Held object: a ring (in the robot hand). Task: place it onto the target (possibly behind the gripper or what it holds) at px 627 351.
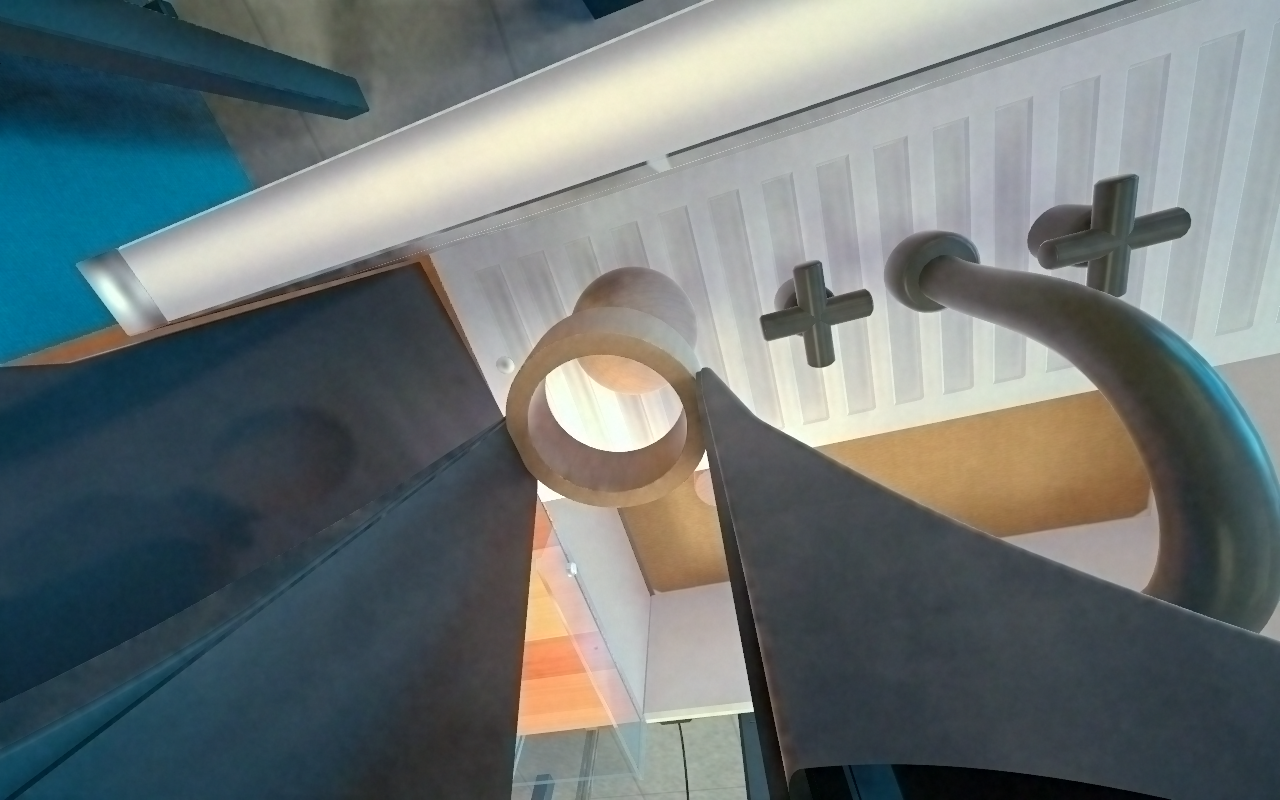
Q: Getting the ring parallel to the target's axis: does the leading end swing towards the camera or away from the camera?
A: away
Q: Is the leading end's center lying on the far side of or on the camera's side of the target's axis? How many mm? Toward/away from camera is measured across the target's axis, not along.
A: 1 mm to the far side
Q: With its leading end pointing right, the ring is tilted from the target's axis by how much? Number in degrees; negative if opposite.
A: -2
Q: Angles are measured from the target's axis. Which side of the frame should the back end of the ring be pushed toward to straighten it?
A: Left
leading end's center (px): (614, 393)
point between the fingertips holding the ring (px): (605, 406)
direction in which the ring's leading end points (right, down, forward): [0.05, -0.47, 0.88]
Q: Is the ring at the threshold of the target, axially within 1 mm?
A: no
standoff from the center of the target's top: 29 mm
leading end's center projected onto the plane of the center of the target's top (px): (627, 353)
